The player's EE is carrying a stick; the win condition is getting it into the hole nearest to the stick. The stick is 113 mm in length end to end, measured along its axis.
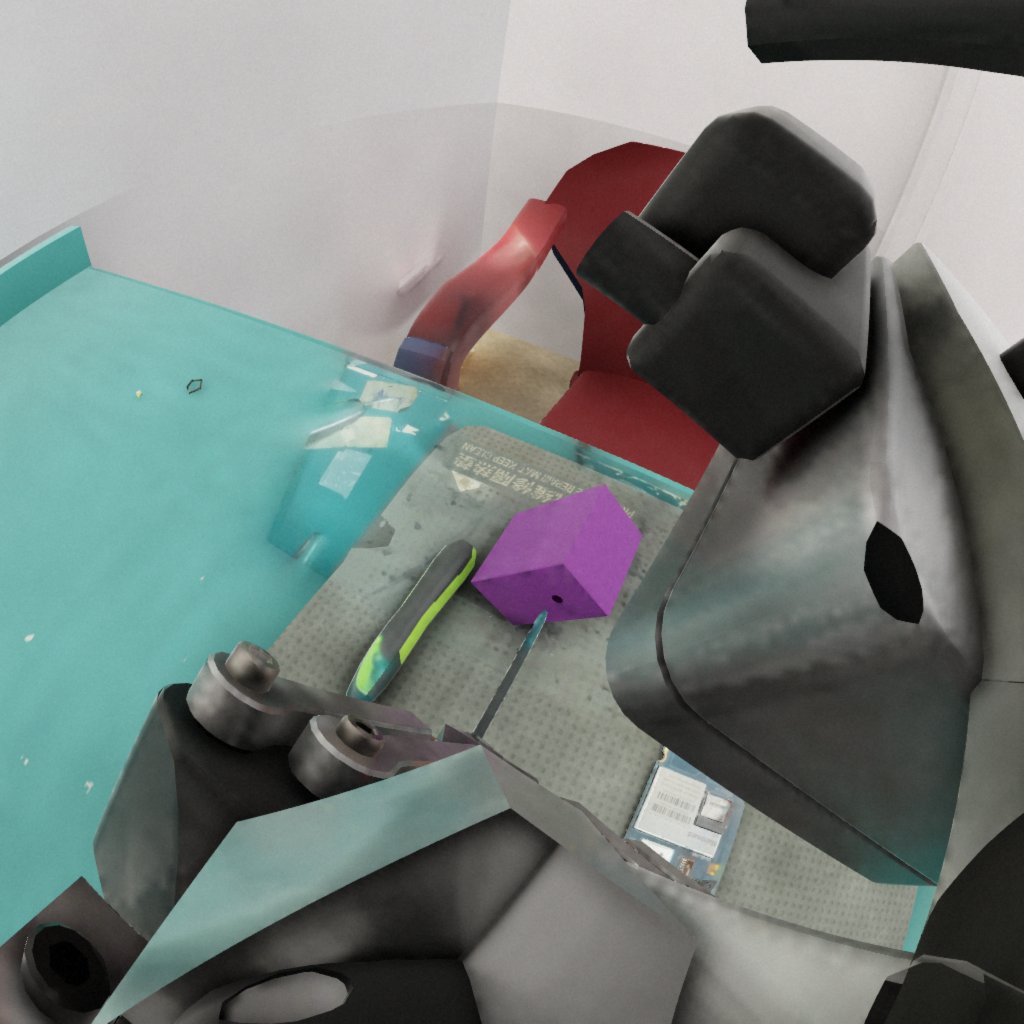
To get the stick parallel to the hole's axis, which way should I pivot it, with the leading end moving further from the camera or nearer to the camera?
Nearer

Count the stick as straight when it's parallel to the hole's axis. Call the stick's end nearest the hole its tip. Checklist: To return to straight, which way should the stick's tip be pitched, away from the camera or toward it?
The tip should be pitched 10° toward the camera.

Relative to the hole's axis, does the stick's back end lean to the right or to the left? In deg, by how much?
0°

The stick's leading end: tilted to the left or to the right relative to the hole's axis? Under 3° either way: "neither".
neither

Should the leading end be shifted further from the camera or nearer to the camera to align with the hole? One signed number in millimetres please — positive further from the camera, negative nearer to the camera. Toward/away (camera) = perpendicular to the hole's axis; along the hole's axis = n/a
-2
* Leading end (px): (545, 611)
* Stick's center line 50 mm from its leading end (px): (489, 713)
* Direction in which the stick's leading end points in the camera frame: [0.40, -0.55, 0.73]
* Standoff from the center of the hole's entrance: 6 mm
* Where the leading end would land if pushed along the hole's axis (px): (551, 599)
